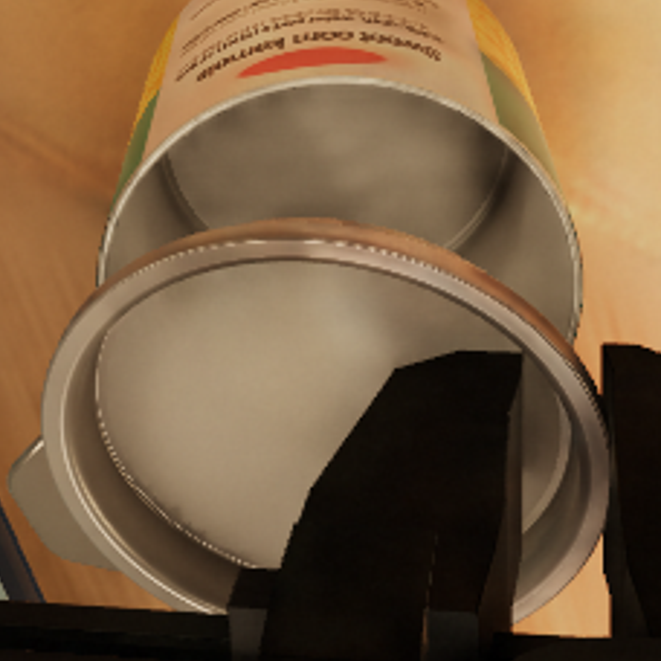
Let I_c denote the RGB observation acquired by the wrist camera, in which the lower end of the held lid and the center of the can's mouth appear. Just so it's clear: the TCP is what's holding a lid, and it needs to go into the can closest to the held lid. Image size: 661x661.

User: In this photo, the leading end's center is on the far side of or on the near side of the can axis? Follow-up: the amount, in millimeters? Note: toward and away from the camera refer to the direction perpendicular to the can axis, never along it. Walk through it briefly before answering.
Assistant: Leading end at (331, 410), can at (340, 299)
Gap along the axis ≈ 18.5 mm
Pushed straight in, it lands at (330, 323)
Its miss has a component of 23.4 px to the far side
Scale that way ≈ 7.01 px/mm
Offset = 23.4 / 7.01 = 3.3 mm
Final answer: far side, 3.3 mm
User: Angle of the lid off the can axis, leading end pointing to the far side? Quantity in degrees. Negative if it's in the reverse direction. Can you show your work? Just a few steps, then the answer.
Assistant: If it were straight, the lid would be seen about 35° from end-on
It's seen about 44° from end-on
Its tail end leans 44 - 35 = 9° to the far side, so its leading end points to the near side
Final answer: -9
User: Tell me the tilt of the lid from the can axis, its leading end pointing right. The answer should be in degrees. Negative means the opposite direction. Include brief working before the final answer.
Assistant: Leading end at (331, 410)
10 mm back along its center line: (318, 476)
If it were straight, that would be at (331, 465)
The difference has a component of 13.6 px left
At about 9.39 px/mm, that's 13.6 / 9.39 = 1.4 mm
Its tail end leans asin(1.4 / 10) = 8° that way, so its leading end points right
Final answer: 8
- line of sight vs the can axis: 31°
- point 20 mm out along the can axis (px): (342, 393)
